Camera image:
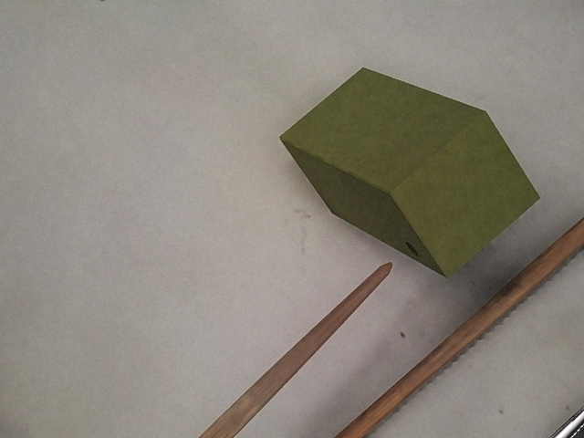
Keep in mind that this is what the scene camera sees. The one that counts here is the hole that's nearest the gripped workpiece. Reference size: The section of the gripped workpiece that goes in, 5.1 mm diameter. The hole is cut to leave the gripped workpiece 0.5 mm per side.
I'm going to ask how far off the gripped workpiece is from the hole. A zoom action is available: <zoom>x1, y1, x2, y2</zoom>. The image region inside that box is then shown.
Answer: <zoom>320, 220, 450, 350</zoom>
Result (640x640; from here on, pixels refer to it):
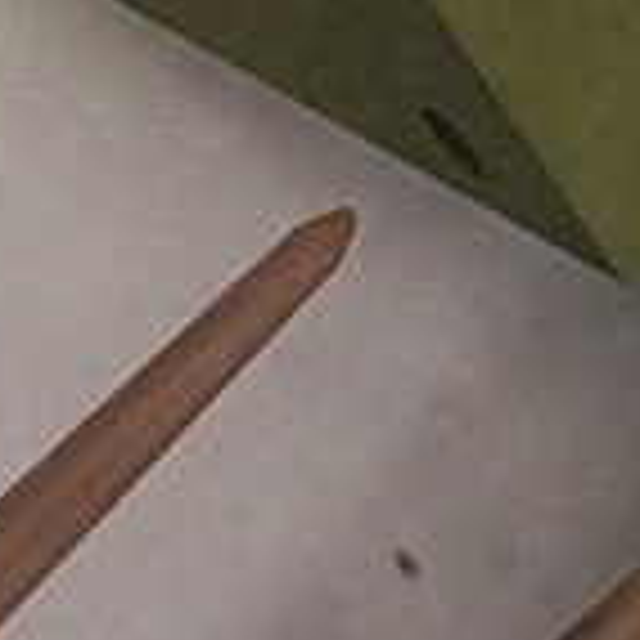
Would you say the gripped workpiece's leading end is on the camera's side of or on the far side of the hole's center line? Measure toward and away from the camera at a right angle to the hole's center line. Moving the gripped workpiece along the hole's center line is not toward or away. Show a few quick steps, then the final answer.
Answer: Leading end at [350, 213], hole at [455, 144]
Gap along the axis ≈ 8.4 mm
Pushed straight in, it lands at [450, 128]
Its miss has a component of 7.2 px towards the camera
Scale that way ≈ 3.29 px/mm
Offset = 7.2 / 3.29 = 2.2 mm
Answer: Camera's side
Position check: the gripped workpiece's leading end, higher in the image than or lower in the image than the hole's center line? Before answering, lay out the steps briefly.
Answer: Leading end at [350, 213], hole at [455, 144]
Gap along the axis ≈ 8.4 mm
Pushed straight in, it lands at [450, 128]
Its miss has a component of 15.8 px up in the image
Scale that way ≈ 16.04 px/mm
Offset = 15.8 / 16.04 = 1.0 mm
Answer: Higher
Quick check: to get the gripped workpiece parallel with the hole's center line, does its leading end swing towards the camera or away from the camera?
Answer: Towards
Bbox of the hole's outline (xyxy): [422, 107, 488, 182]
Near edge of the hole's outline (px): [463, 138]
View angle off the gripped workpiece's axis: 67 deg
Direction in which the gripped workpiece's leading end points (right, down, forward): [0.68, -0.64, 0.36]
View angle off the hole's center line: 78 deg
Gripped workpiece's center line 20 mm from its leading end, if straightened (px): [108, 420]
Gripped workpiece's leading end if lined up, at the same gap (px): [356, 230]
